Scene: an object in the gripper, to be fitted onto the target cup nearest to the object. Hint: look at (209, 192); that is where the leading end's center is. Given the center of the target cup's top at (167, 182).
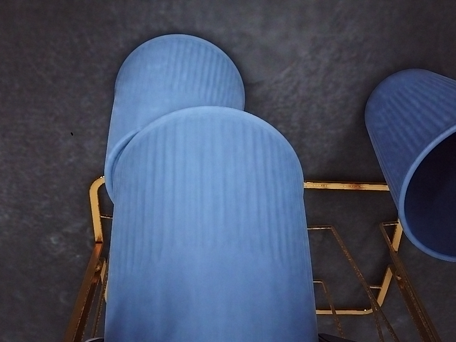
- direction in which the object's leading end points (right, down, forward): [-0.04, -0.50, 0.86]
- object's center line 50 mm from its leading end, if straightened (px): (209, 266)
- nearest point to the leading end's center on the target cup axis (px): (166, 187)
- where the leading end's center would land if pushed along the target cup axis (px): (209, 187)
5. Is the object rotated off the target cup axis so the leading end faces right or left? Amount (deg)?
left, 1 deg
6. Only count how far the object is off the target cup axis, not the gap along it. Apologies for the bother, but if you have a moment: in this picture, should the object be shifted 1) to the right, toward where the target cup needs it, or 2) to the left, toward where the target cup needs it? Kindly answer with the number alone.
2
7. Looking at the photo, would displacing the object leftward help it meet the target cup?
Yes
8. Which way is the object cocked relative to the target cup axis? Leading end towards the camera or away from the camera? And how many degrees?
towards, 1 deg
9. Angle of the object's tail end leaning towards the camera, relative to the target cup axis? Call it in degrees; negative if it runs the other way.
-1
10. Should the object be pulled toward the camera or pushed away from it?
pulled
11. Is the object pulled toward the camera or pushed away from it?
pushed
